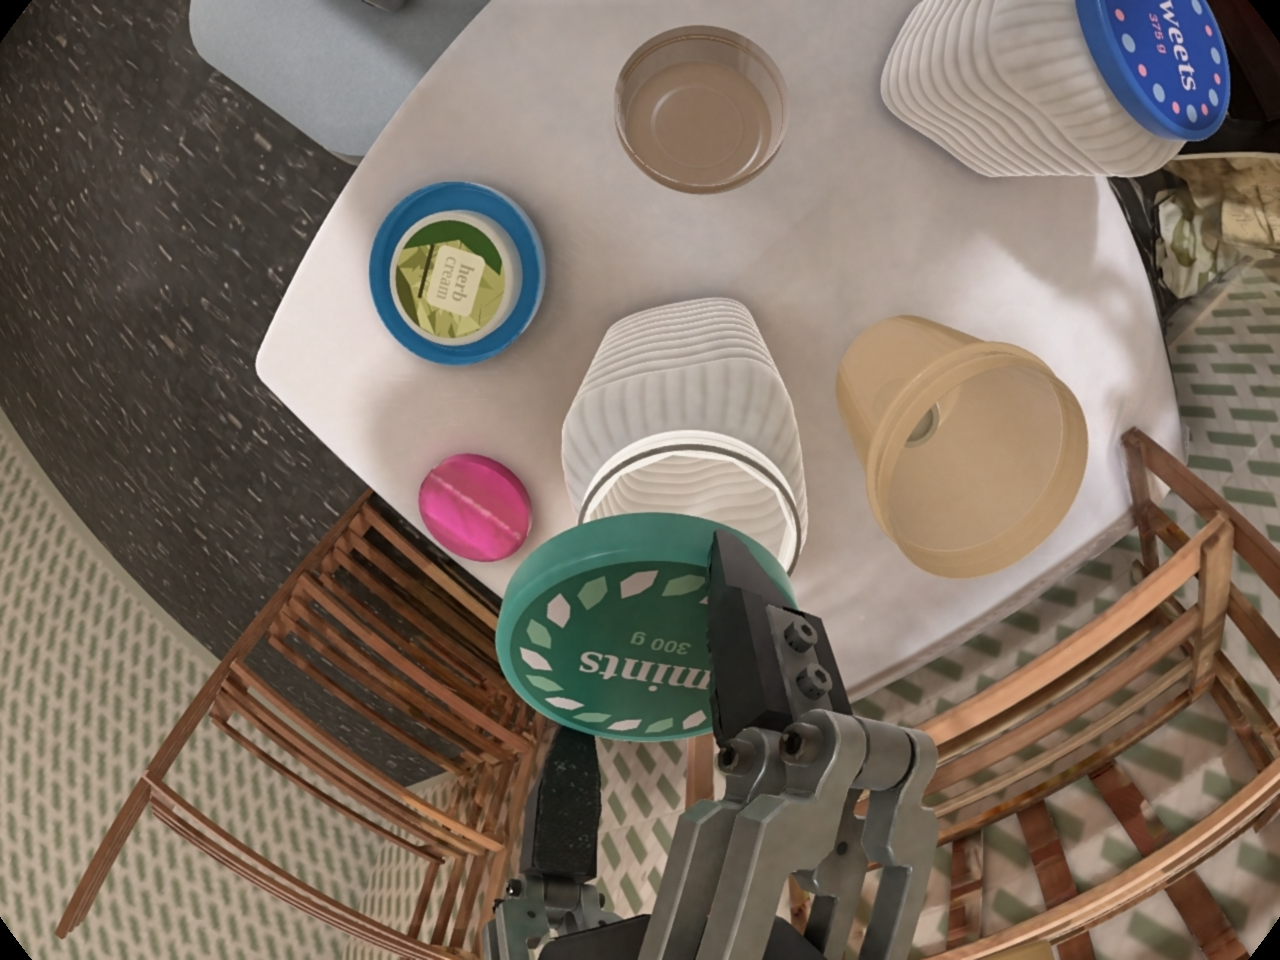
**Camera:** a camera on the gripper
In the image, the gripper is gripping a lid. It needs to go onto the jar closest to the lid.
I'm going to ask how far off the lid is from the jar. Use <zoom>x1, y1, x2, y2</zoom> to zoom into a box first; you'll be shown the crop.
<zoom>440, 380, 880, 820</zoom>
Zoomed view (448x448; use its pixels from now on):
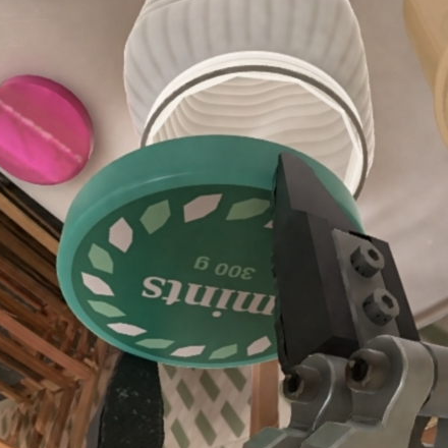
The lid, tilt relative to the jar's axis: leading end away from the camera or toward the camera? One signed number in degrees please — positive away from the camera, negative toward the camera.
-2.5
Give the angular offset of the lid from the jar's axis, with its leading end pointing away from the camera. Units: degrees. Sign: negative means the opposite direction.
-2.5
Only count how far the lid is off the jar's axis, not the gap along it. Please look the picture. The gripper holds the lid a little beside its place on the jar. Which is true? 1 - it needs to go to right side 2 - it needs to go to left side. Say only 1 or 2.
1
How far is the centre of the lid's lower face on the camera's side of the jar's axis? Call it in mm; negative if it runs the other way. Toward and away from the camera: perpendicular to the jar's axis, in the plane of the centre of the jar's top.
5.0
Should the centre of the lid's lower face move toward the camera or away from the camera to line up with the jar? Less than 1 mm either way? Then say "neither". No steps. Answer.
away
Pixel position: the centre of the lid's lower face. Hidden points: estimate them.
(213, 257)
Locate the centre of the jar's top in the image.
(253, 171)
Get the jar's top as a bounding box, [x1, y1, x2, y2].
[139, 66, 368, 253]
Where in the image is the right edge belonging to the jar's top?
(367, 175)
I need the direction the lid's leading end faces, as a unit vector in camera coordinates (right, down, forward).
[0.00, -0.53, 0.85]
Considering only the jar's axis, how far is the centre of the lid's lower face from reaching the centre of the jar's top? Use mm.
50.1 mm
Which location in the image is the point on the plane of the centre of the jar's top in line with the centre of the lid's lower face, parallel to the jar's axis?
(222, 159)
